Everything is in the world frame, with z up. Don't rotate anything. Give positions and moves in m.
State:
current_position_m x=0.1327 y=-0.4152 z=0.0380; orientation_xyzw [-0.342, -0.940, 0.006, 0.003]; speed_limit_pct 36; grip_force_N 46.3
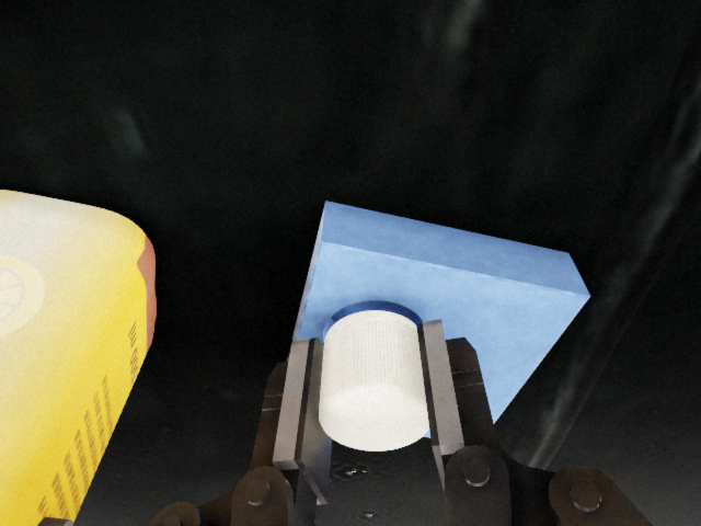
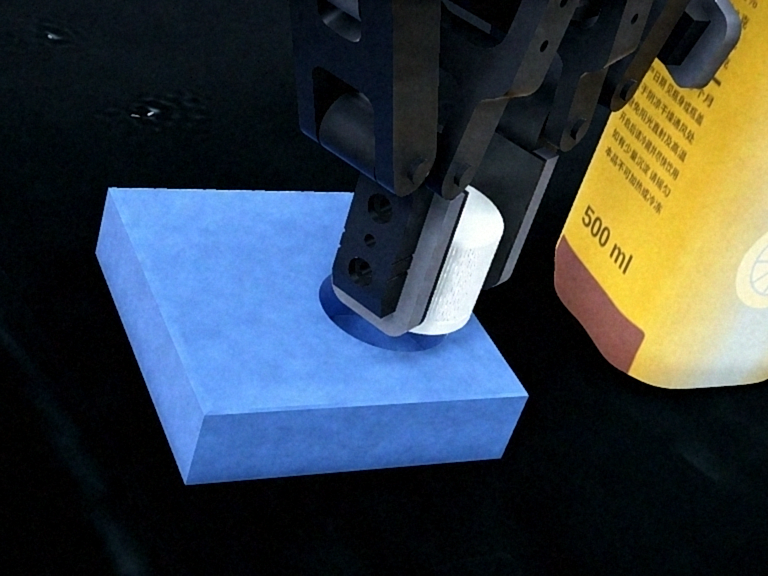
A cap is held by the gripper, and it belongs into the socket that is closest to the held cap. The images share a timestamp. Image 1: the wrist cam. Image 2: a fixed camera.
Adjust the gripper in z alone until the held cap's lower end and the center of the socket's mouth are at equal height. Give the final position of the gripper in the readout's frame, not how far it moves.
x=0.1327 y=-0.4152 z=0.0299

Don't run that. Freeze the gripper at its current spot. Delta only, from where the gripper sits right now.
x=0.0000 y=0.0000 z=0.0000
